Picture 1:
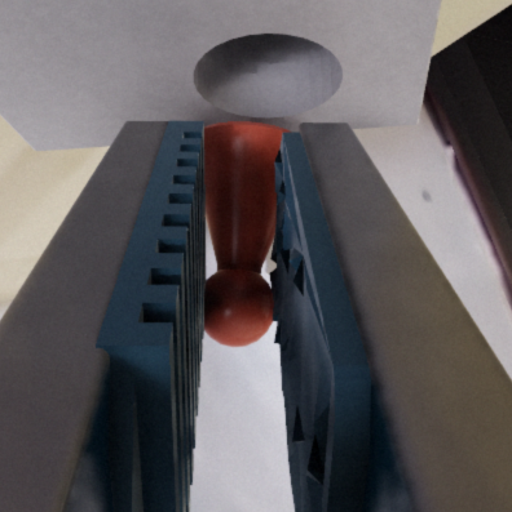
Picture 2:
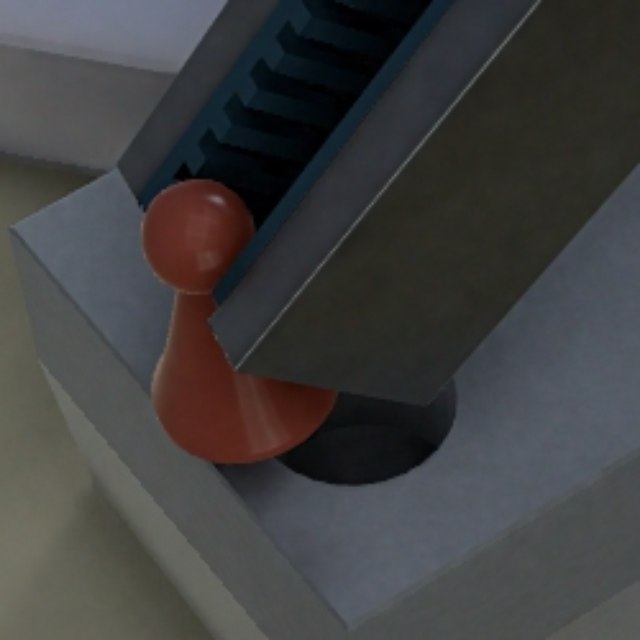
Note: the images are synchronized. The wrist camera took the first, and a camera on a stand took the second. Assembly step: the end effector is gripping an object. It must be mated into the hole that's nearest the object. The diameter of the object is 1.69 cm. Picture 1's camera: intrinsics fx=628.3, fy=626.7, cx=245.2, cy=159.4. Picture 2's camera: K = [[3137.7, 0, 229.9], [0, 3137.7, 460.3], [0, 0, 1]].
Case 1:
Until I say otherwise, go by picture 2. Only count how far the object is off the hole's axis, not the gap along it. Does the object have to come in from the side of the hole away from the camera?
No
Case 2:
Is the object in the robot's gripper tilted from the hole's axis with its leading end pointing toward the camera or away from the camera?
Toward
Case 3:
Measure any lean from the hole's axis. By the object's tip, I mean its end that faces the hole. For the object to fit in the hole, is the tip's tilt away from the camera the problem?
No
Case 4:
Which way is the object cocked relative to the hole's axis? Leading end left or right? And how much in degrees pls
Right, 6 deg
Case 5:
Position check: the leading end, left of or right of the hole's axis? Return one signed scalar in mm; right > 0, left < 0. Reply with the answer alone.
-9.4
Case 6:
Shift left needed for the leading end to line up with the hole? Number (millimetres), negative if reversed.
-9.4
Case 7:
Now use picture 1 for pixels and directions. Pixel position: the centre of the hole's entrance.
[267, 80]
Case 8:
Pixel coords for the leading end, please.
[249, 146]
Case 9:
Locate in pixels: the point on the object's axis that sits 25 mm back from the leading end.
[233, 335]
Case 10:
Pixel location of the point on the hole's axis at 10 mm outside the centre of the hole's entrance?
[268, 150]
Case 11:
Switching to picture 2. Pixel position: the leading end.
[249, 393]
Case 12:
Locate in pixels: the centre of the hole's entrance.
[354, 402]
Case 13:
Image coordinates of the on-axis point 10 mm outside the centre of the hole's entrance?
[348, 334]
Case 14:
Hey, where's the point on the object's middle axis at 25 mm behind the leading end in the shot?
[189, 209]
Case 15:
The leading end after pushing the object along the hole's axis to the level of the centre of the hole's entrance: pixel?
[253, 423]
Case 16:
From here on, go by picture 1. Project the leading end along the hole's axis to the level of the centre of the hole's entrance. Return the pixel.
[249, 117]
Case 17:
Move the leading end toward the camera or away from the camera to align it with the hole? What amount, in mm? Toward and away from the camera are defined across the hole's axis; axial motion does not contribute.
Toward, 9.1 mm
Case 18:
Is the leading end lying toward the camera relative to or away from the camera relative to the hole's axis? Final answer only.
Away
